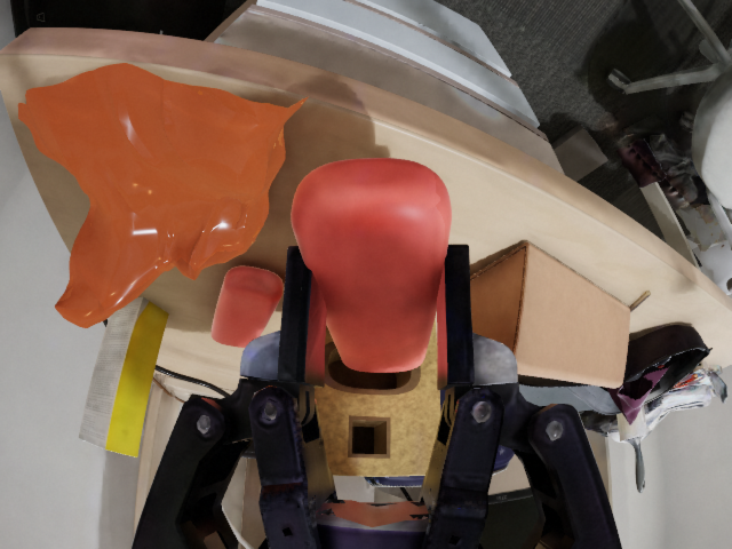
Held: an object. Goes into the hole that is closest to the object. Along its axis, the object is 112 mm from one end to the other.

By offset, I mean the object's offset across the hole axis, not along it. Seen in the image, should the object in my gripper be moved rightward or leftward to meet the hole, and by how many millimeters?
Leftward, 4.7 mm
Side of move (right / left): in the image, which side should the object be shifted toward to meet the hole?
Left
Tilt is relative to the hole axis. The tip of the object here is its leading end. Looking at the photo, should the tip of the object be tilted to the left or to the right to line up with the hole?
To the left.
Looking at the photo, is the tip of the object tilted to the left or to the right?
To the right.
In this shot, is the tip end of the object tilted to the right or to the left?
It's tilted to the right.
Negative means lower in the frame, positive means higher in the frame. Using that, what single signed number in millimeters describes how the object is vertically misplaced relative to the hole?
+6.5 mm
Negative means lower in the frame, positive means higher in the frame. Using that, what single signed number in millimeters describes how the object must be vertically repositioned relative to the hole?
-6.5 mm
